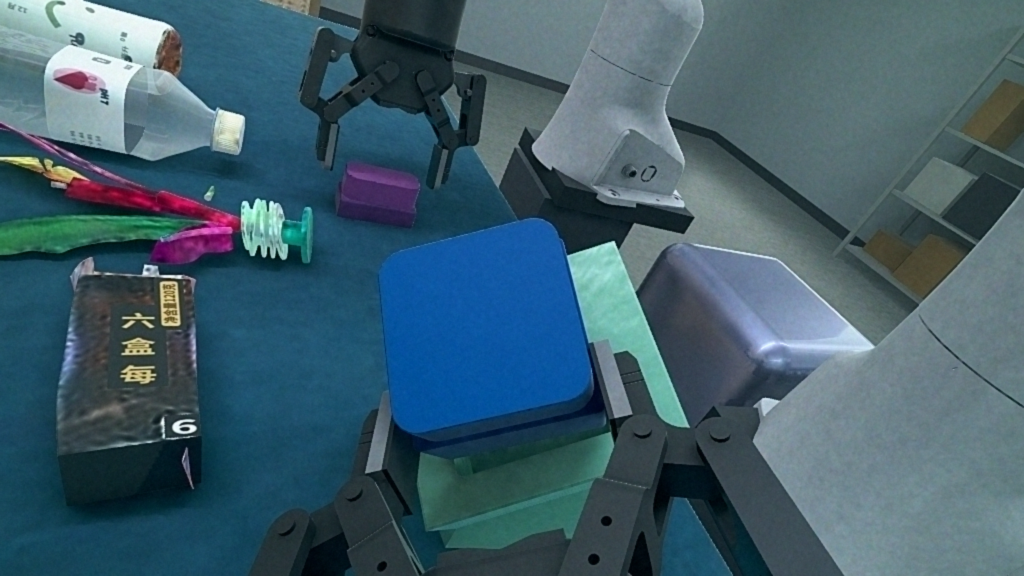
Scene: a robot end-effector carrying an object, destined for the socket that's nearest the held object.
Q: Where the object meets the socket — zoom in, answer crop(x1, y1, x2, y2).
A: crop(360, 200, 730, 570)
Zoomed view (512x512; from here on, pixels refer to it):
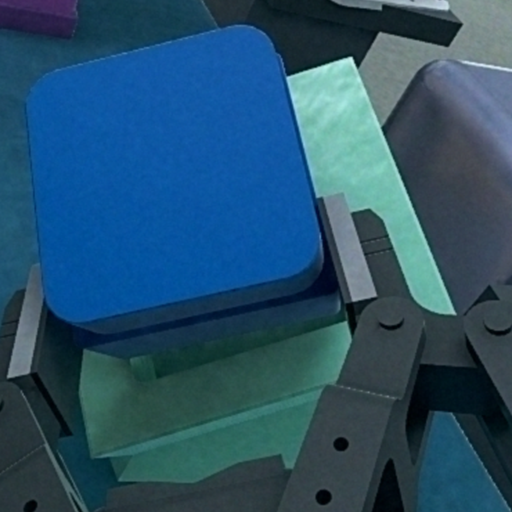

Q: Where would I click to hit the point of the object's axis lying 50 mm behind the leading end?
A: x=171, y=178

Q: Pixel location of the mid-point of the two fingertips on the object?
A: x=195, y=256

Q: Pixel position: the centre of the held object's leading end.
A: x=207, y=227

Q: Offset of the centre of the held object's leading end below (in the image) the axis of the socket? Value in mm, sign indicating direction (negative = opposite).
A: -3.1

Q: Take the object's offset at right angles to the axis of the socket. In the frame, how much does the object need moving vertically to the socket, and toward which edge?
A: 3.1 mm, toward the bottom edge

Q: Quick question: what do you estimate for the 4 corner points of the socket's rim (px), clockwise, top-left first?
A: x=89, y=175, x=286, y=113, x=358, y=317, x=135, y=385

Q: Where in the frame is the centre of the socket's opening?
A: x=215, y=242

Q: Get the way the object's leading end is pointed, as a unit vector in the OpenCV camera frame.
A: [0.17, 0.36, 0.92]

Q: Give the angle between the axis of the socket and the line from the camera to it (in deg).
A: 15.9 degrees

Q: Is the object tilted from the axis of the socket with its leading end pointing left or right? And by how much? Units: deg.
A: right, 0.9 degrees

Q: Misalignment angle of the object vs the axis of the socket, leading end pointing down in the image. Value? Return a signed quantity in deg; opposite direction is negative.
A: -1.1

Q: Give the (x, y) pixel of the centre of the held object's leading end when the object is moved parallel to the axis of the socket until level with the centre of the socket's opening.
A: x=211, y=232

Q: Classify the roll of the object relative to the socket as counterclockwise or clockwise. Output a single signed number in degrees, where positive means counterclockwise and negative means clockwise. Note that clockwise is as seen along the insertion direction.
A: -4.9

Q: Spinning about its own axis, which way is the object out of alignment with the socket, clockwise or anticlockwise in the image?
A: It's out clockwise.

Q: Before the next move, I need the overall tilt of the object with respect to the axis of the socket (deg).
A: 1.4 degrees
